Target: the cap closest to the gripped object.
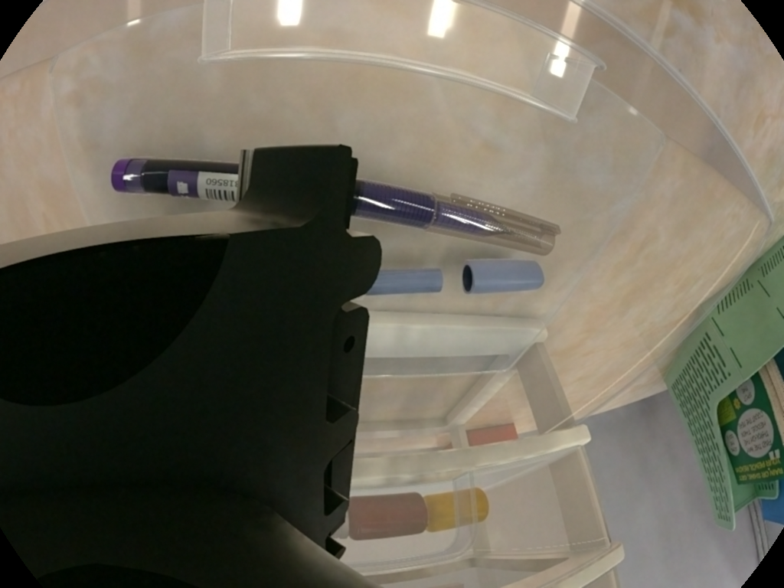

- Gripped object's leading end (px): [438, 280]
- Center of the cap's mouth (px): [467, 278]
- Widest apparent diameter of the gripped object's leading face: 25 px
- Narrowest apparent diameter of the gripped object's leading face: 10 px
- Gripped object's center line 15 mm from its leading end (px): [398, 281]
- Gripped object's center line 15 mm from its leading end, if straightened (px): [397, 281]
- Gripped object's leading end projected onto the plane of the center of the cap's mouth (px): [462, 279]
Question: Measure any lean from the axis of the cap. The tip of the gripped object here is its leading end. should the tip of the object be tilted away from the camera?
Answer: no
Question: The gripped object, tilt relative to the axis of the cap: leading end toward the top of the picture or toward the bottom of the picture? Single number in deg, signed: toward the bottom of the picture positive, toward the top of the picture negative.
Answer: 0
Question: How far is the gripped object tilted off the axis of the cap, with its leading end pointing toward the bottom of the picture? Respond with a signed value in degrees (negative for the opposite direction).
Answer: 0
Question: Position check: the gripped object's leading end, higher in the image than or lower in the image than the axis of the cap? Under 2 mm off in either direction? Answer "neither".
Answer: neither
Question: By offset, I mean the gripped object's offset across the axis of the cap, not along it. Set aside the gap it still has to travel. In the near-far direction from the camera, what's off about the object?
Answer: It's too far from the camera.
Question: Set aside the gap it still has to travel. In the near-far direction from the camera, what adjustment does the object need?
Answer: Move it nearer the camera.
